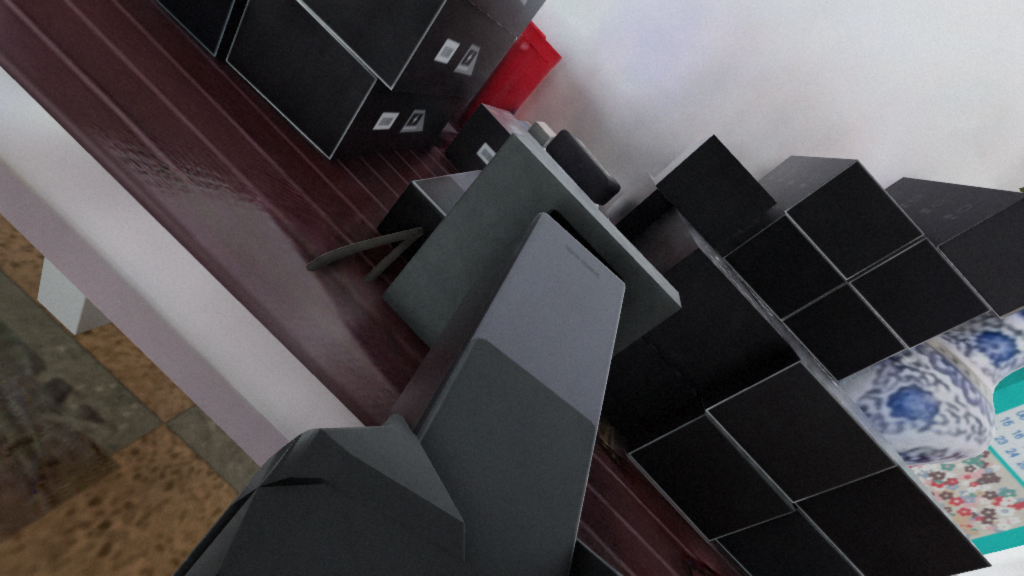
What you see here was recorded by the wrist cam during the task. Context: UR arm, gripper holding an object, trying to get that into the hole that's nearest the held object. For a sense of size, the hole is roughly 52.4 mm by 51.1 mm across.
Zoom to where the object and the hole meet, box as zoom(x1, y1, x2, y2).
zoom(290, 66, 800, 576)
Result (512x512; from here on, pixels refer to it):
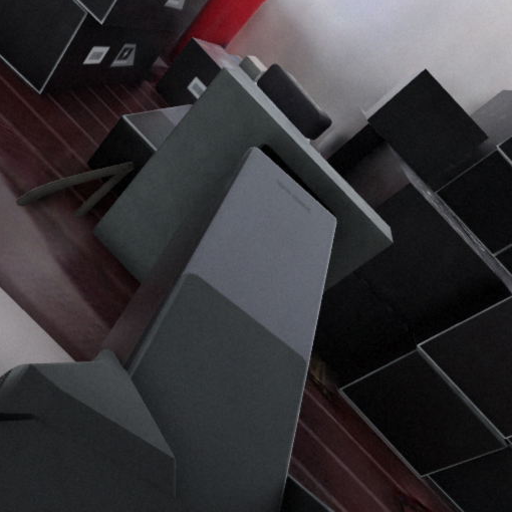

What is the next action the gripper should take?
Swing the object's tail end 21° up in the image, pivoting on its leading end. Shift the object 1.9 mm left and 6.2 mm down in the image. Then push it straight in.

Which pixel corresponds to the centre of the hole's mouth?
(265, 212)

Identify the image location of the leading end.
(262, 209)

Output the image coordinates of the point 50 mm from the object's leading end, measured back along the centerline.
(228, 288)

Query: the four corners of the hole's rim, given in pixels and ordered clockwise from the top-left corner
(264, 140), (338, 218), (265, 277), (199, 207)

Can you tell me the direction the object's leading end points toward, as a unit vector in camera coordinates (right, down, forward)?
[0.33, -0.63, 0.70]

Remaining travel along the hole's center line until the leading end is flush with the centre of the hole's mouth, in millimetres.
14.8 mm

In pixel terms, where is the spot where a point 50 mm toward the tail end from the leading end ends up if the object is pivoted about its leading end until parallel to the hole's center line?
(230, 248)

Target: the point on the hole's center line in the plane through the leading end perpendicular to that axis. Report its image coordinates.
(258, 221)

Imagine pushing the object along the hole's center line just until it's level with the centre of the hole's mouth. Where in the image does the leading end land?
(269, 201)
